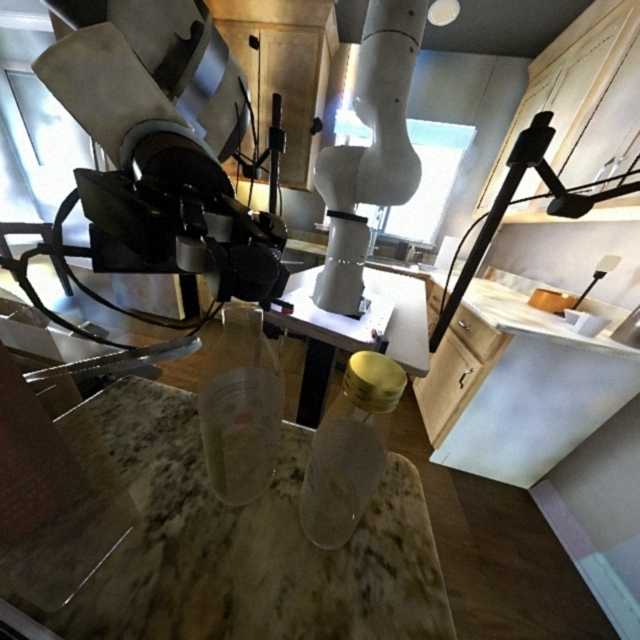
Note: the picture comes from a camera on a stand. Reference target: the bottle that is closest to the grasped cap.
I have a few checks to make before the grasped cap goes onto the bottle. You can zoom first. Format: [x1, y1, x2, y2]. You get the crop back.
[180, 240, 290, 350]
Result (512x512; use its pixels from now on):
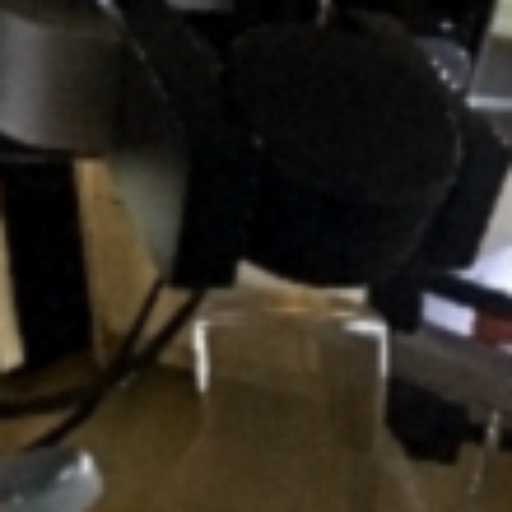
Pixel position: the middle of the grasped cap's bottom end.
(308, 201)
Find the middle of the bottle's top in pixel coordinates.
(294, 324)
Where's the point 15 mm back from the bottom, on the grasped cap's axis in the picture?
(342, 123)
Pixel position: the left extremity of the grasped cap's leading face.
(188, 174)
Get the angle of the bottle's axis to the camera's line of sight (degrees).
65°
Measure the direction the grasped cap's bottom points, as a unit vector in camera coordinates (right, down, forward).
[-0.53, 0.53, 0.67]
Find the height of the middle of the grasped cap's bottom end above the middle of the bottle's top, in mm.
17.9 mm
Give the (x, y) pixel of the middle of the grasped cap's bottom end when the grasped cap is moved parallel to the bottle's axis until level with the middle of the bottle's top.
(308, 322)
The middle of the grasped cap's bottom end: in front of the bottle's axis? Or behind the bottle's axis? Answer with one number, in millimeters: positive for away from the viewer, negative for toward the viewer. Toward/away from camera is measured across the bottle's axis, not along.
0.9
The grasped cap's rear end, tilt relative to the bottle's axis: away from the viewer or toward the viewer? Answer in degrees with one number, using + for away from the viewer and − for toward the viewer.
-29
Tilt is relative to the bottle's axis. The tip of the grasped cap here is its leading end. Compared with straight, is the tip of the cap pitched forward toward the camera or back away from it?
The tip is pitched back away from the camera.
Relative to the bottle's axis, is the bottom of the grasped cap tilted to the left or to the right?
left
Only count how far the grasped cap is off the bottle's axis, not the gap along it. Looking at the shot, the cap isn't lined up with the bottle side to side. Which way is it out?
Right
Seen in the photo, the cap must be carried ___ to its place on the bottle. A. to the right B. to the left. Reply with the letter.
B
